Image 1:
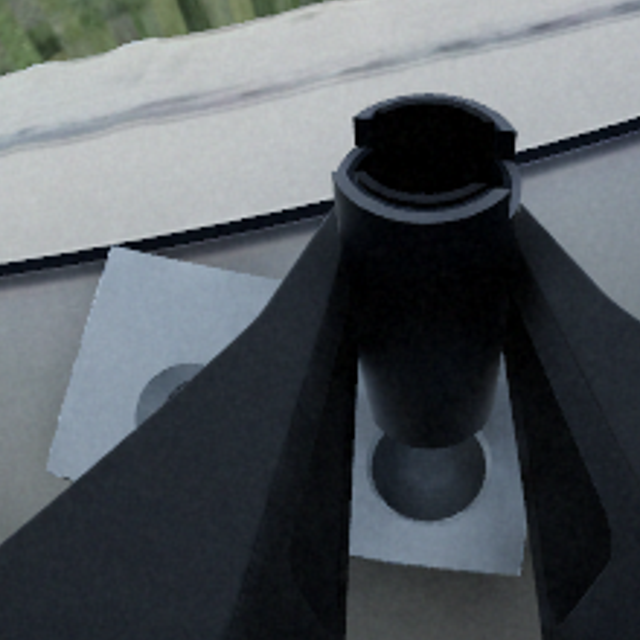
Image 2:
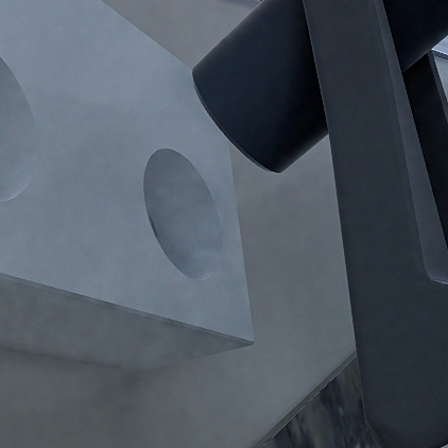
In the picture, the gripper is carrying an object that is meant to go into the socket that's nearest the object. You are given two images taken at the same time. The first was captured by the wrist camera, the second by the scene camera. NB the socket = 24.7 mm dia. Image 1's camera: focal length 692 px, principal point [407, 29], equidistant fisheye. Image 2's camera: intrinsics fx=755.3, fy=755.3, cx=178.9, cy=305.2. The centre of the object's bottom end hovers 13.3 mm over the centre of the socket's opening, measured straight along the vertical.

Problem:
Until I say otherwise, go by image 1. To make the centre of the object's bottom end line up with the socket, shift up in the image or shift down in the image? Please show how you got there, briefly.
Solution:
Leading end at [430, 394], socket at [428, 464]
Gap along the axis ≈ 13.3 mm
Pushed straight in, it lands at [430, 403]
Its miss has a component of 60.6 px up in the image
Scale that way ≈ 4.77 px/mm
Offset = 60.6 / 4.77 = 12.7 mm
Answer: down
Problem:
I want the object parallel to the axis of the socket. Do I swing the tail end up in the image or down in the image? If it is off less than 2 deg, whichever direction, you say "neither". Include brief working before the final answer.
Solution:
Leading end at [430, 394]
50 mm back along its center line: [427, 211]
If it were straight, that would be at [432, 332]
The difference has a component of 128.9 px up in the image
At about 7.55 px/mm, that's 128.9 / 7.55 = 17.1 mm
Its tail end leans asin(17.1 / 50) = 20° that way, so its leading end points down in the image
Answer: down
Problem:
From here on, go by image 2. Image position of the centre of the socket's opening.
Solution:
[185, 214]
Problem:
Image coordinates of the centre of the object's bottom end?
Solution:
[236, 122]
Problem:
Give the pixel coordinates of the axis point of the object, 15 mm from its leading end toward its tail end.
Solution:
[303, 62]
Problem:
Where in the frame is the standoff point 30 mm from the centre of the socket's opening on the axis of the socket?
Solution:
[339, 157]
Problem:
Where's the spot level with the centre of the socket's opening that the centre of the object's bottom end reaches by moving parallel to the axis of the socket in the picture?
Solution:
[174, 148]
